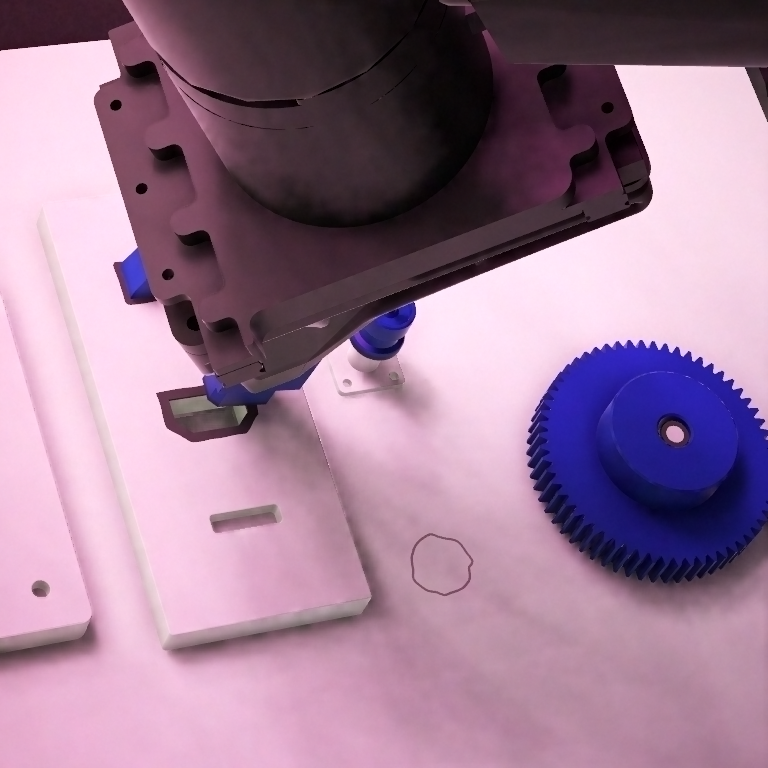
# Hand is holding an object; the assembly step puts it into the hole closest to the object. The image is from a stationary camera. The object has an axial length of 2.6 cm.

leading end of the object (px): [237, 391]
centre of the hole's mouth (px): [210, 411]
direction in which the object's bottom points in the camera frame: [-0.38, 0.48, 0.79]
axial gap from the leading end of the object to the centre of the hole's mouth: 2.1 mm
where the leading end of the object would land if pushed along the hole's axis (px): [235, 395]
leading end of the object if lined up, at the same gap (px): [212, 407]
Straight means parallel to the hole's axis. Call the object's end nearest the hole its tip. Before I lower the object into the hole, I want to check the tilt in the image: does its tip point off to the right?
No
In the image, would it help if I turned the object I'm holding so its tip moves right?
Yes
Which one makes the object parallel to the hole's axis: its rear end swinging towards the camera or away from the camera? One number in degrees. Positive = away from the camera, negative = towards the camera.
-3.4
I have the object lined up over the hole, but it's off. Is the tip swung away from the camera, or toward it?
Toward the camera.
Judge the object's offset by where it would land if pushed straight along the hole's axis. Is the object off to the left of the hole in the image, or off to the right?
It's off to the right.
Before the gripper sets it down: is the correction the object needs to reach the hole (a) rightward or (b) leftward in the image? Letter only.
b
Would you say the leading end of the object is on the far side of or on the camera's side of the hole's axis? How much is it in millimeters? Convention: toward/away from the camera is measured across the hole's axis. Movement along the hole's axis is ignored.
7.0 mm to the far side
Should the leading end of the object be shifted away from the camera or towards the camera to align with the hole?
towards
